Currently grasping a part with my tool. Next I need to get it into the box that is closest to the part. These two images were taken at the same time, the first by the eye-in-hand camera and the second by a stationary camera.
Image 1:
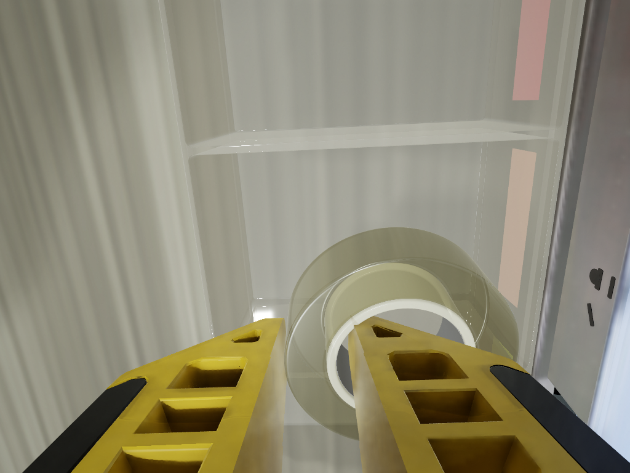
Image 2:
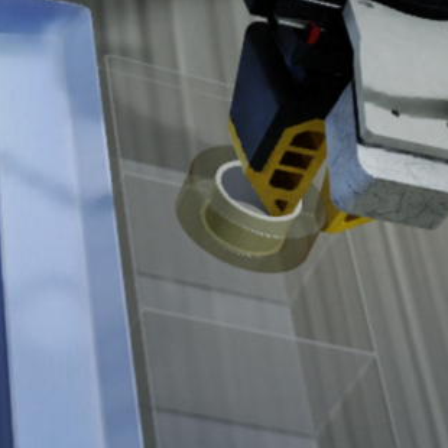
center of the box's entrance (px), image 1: (369, 270)
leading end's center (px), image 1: (387, 318)
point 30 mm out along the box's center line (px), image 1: (382, 328)
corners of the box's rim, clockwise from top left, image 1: (186, 154), (561, 137), (528, 370), (219, 374)
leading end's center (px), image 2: (242, 226)
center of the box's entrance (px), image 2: (248, 262)
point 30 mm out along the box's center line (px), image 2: (281, 207)
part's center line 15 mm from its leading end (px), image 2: (256, 195)
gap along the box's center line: 7.5 mm
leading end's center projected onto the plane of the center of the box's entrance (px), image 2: (234, 239)
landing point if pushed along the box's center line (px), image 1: (384, 304)

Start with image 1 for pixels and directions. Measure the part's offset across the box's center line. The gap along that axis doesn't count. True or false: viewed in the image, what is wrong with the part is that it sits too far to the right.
True

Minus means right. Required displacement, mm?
1.8 mm

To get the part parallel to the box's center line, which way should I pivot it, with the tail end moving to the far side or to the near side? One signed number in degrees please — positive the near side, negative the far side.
6

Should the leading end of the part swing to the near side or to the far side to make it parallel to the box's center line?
far side

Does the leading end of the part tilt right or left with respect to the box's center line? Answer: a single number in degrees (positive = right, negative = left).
-2

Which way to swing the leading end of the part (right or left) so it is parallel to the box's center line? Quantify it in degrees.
right, 2°

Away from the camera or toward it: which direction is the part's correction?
Toward the camera.

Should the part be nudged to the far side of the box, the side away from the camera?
No
